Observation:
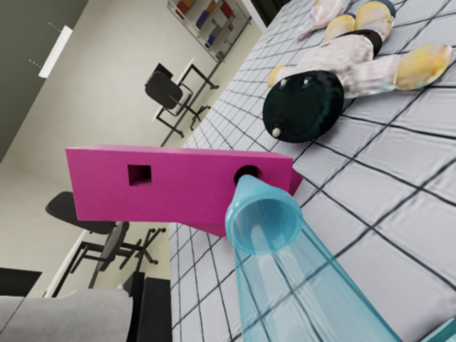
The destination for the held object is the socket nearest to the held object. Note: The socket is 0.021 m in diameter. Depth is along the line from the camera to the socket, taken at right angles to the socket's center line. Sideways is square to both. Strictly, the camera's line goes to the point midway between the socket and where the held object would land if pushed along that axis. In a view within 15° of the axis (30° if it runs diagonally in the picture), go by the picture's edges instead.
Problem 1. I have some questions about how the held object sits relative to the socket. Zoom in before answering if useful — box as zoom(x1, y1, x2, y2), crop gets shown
zoom(180, 140, 300, 260)
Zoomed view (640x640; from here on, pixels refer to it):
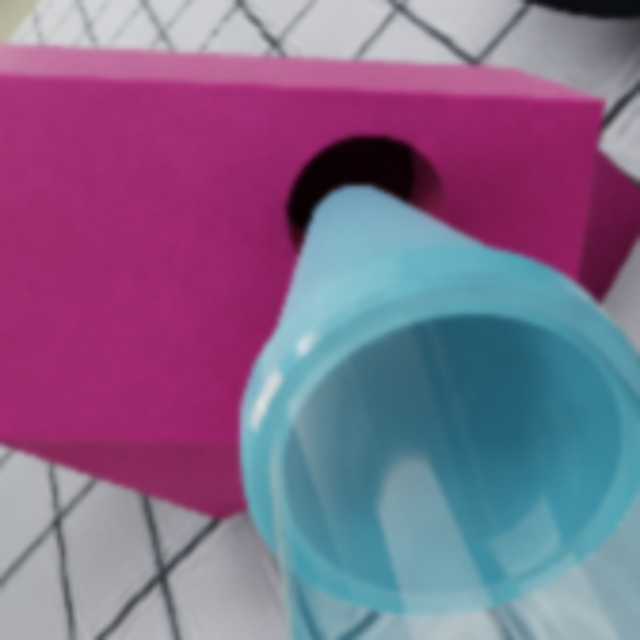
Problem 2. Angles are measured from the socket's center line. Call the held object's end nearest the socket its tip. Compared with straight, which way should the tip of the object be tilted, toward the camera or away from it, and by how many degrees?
Away from the camera, 6°
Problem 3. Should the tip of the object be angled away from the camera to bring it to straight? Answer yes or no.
yes
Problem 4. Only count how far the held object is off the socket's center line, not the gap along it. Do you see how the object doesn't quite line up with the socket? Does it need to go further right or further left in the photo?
It needs to go further right.
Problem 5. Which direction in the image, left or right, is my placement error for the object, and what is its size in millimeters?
Left, 2 mm
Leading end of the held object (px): [354, 224]
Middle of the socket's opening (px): [366, 213]
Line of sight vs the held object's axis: 26°
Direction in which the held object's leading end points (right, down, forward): [-0.06, -0.34, 0.94]
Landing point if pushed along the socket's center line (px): [352, 220]
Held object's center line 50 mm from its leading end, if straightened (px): [467, 432]
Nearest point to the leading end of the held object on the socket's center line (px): [369, 217]
